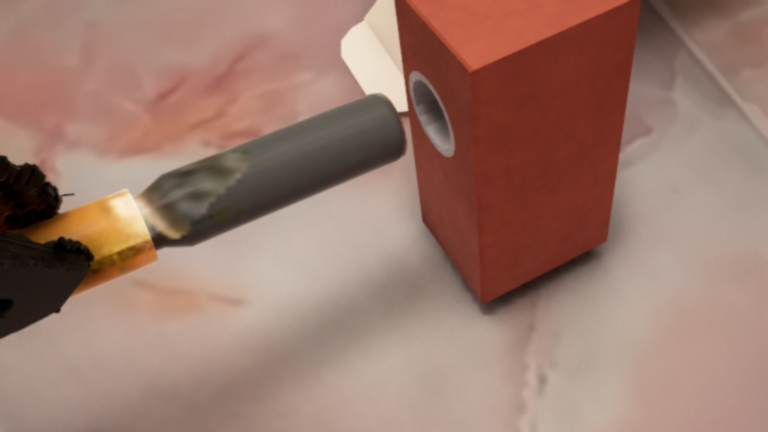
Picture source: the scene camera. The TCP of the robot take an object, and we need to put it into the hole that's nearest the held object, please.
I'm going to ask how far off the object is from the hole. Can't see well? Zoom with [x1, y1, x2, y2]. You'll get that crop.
[120, 0, 490, 370]
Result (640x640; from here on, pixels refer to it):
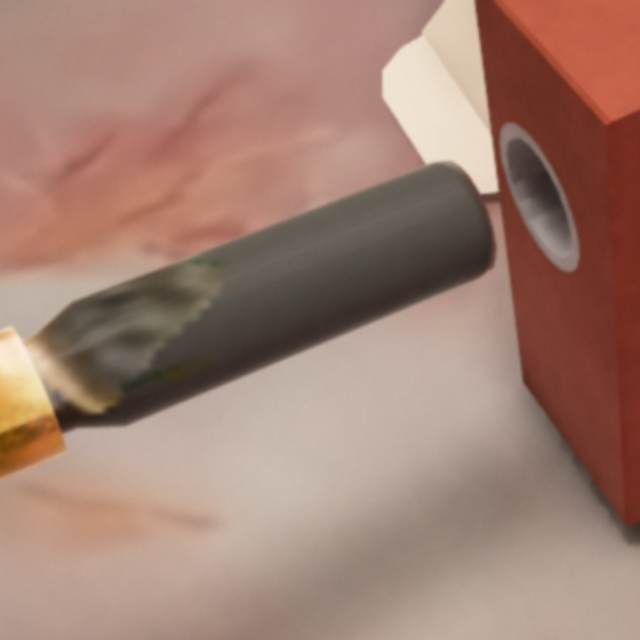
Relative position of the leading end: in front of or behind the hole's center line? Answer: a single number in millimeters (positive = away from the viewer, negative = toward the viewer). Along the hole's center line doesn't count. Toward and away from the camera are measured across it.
-3.2
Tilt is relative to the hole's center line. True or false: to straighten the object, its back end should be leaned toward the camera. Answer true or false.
false
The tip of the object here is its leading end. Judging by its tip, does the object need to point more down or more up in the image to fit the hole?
up
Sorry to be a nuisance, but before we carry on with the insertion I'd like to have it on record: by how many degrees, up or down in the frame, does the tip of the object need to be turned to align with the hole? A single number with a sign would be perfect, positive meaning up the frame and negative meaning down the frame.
+2°
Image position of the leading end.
(466,216)
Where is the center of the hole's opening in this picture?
(538,198)
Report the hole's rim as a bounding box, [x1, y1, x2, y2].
[506, 137, 571, 257]
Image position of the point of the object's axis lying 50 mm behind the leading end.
(109,359)
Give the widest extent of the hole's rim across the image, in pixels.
130 px
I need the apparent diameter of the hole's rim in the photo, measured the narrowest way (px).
39 px
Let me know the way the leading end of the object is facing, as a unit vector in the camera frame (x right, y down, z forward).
[0.87, -0.38, 0.32]
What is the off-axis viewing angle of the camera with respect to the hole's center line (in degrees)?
73°
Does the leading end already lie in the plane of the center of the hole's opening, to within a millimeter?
No
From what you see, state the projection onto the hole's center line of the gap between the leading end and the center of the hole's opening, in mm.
11.1 mm
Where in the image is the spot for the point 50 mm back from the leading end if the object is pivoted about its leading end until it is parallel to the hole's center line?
(113,376)
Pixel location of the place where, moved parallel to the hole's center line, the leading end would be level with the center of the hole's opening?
(539,183)
